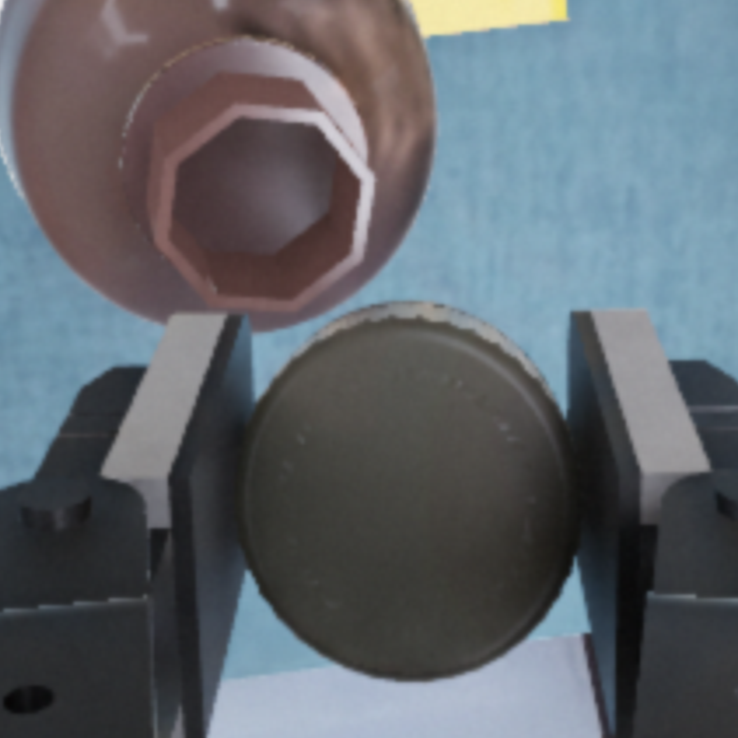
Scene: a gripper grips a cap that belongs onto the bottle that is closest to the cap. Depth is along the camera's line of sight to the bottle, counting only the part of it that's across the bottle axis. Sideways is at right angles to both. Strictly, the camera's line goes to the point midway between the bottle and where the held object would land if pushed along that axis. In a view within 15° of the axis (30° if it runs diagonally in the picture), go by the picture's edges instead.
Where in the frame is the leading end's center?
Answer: (412, 465)

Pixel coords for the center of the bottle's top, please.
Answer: (266, 210)

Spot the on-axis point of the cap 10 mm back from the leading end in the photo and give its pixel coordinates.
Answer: (410, 483)

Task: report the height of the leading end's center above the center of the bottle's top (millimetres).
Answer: 38

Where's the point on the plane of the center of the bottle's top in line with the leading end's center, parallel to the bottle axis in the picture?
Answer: (338, 320)

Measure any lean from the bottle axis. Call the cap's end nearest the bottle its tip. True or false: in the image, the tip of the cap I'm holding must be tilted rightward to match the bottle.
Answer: False

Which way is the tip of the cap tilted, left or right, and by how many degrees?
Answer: Right, 5 degrees

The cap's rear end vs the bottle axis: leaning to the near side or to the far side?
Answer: near side

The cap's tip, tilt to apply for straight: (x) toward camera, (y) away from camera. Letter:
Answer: x

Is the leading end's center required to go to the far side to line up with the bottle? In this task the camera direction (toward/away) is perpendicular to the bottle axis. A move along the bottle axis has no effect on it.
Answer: no

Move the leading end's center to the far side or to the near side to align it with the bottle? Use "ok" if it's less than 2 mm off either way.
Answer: near side
